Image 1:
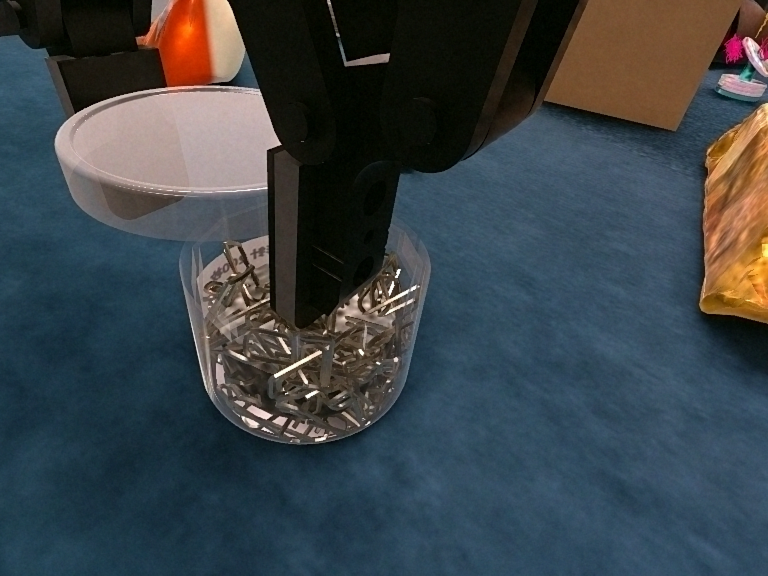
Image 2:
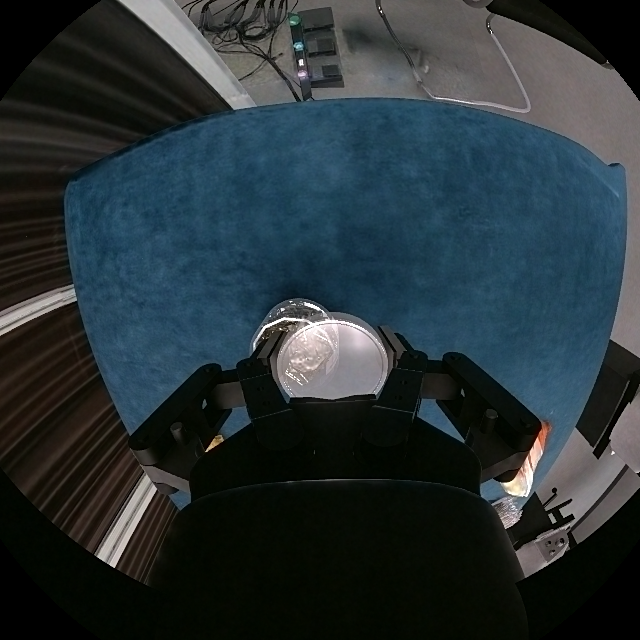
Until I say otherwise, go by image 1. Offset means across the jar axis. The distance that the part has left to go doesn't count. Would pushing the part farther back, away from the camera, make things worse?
Yes
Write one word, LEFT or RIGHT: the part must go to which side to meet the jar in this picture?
RIGHT
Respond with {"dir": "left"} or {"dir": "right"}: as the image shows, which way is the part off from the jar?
{"dir": "left"}
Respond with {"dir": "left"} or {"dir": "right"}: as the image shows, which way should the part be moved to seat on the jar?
{"dir": "right"}
